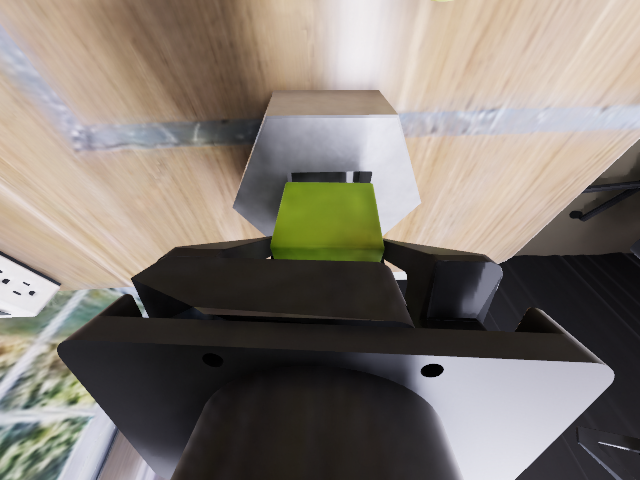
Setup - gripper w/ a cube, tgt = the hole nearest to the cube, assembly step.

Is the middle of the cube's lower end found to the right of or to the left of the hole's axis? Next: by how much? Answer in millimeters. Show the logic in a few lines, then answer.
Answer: Leading end at [328, 213], hole at [328, 205]
Gap along the axis ≈ 8.7 mm
Pushed straight in, it lands at [327, 205]
Its miss has a component of 0.8 px to the left
Scale that way ≈ 1.3 px/mm
Offset = 0.8 / 1.3 = 0.6 mm
Final answer: 0.6 mm left
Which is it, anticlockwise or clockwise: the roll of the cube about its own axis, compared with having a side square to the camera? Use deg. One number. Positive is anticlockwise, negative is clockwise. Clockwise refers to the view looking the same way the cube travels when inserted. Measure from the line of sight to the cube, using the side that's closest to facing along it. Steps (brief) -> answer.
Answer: Across its leading end, its midline runs from [290, 212] to [367, 214]
Square to the camera, that would run from [290, 212] to [366, 214]
So it's rolled about 1° anticlockwise
Final answer: 1
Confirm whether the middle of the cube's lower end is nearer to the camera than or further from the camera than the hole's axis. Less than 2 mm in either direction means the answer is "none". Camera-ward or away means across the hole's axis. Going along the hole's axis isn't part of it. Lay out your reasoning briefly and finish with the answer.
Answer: Leading end at [328, 213], hole at [328, 205]
Gap along the axis ≈ 8.7 mm
Pushed straight in, it lands at [327, 205]
Its miss has a component of 0.3 px further from the camera
Scale that way ≈ 1.0 px/mm
Offset = 0.3 / 1.0 = 0.3 mm
Final answer: none
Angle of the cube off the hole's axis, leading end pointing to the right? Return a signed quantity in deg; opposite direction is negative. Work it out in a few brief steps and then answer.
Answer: Leading end at [328, 213]
30 mm back along its center line: [327, 245]
If it were straight, that would be at [332, 244]
The difference has a component of 4.9 px to the left
At about 1.53 px/mm, that's 4.9 / 1.53 = 3.2 mm
Its rear end leans asin(3.2 / 30) = 6° that way, so its leading end points to the right
Final answer: 6
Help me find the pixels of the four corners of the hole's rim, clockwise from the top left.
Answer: [286, 172], [372, 171], [360, 230], [293, 232]
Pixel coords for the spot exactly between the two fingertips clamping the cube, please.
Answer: [327, 245]
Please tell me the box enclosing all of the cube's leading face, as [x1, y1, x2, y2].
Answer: [285, 180, 373, 238]
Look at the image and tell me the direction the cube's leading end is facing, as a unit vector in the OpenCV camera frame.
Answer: [0.05, -0.77, 0.63]
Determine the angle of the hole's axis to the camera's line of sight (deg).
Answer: 40
